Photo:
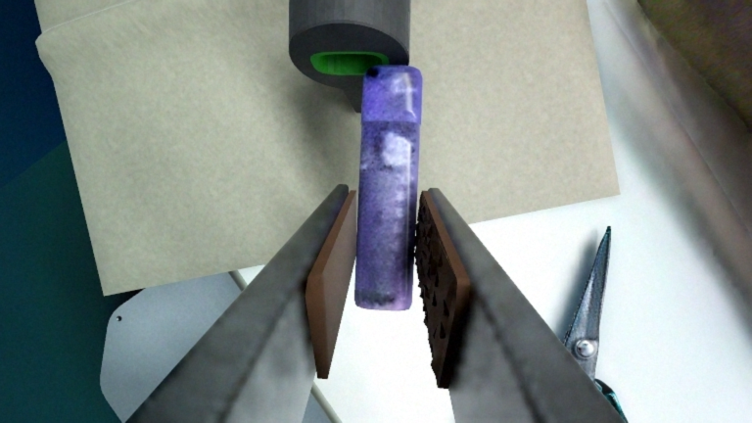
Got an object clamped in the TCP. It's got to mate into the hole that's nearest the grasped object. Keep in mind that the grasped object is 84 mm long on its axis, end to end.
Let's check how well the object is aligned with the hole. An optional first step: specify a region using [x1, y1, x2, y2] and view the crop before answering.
[280, 0, 580, 300]
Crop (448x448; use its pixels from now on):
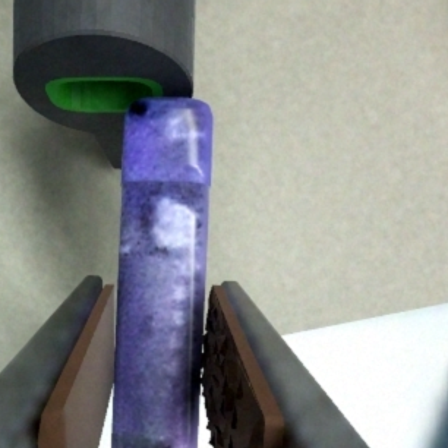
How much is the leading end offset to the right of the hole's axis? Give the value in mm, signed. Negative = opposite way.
14.9
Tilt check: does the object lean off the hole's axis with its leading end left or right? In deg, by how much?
Right, 1°
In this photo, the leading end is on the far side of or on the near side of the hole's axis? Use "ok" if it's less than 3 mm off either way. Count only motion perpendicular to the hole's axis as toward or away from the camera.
ok
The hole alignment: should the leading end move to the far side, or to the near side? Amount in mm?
Near side, 1.8 mm
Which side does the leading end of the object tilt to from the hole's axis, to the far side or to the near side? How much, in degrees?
0°
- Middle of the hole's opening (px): (105, 96)
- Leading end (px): (169, 107)
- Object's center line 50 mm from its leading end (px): (159, 318)
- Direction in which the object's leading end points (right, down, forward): [0.04, -1.00, -0.03]
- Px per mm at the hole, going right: 4.4
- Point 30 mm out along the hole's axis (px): (102, 227)
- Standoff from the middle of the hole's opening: 1.0 mm
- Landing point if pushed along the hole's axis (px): (169, 102)
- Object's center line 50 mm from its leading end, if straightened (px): (163, 318)
